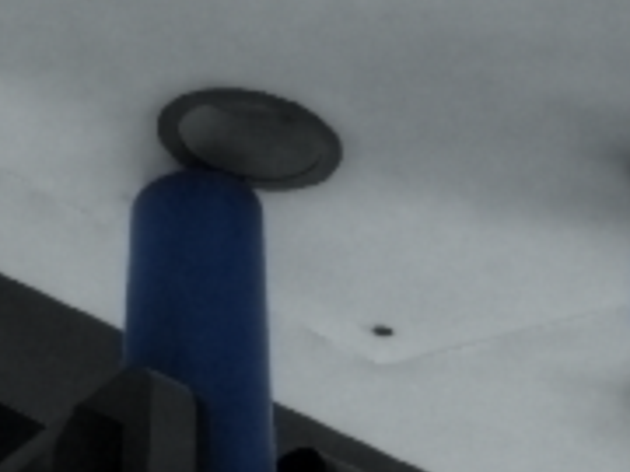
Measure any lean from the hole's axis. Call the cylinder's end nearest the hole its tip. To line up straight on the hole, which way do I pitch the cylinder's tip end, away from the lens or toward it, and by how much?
Toward the lens, 17°

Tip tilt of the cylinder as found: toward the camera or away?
As found, the tip is tilted 17° away from the camera.

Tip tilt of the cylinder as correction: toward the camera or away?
As correction, the tip should be tilted 17° toward the camera.

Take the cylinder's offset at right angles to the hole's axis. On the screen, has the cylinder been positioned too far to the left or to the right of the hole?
It has been positioned too far to the left.

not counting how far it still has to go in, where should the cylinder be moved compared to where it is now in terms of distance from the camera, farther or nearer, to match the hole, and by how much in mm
nearer, 9.8 mm

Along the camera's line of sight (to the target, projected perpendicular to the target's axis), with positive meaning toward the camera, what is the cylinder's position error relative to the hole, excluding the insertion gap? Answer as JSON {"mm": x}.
{"mm": -9.8}

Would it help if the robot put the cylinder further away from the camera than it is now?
No

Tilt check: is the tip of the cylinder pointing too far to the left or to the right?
left

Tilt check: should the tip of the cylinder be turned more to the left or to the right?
right

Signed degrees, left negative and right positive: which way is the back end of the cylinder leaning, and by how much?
+10°
